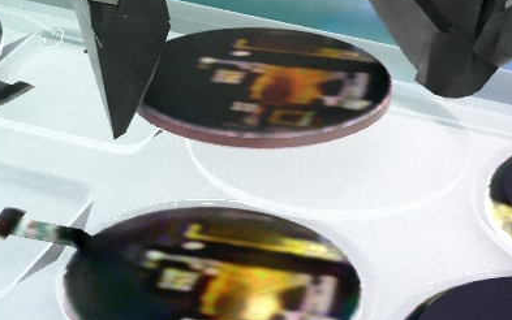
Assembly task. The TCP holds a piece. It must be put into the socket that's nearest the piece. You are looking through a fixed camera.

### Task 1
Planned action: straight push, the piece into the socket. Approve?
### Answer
Not yet. Swing the piece's top 3.2 deg to the near side, pivoting on its lower end. Move the piece 12 mm right and 2 mm to the near side. Then guide it straight in.

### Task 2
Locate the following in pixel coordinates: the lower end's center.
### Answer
(259, 93)

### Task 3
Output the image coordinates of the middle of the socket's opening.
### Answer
(328, 137)

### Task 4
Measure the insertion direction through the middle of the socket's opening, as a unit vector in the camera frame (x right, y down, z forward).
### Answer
[-0.07, 0.87, 0.48]

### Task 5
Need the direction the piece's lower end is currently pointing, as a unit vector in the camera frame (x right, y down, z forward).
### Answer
[-0.04, 0.90, 0.43]

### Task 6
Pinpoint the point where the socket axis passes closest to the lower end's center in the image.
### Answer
(331, 103)

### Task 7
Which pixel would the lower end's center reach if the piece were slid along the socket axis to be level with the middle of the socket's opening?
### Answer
(257, 127)
